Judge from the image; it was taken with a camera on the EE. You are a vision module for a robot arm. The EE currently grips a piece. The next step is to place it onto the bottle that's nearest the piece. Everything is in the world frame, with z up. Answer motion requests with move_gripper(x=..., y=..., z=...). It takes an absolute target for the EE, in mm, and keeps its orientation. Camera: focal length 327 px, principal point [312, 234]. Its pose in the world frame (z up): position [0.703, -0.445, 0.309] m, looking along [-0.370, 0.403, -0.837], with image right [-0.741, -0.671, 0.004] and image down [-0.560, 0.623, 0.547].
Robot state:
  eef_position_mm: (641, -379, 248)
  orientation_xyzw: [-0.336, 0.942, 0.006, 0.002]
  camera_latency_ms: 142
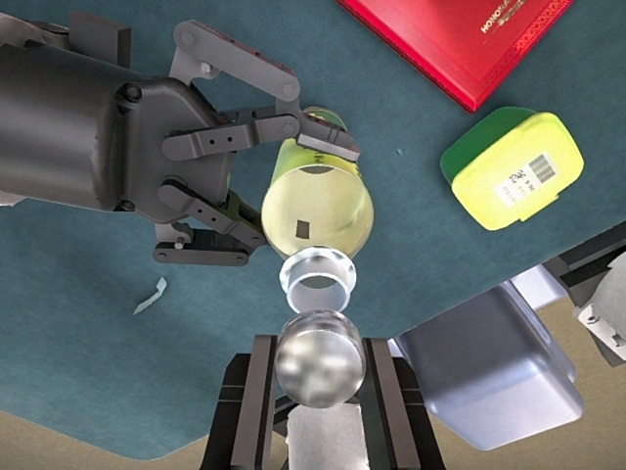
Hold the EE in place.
move_gripper(x=641, y=-379, z=248)
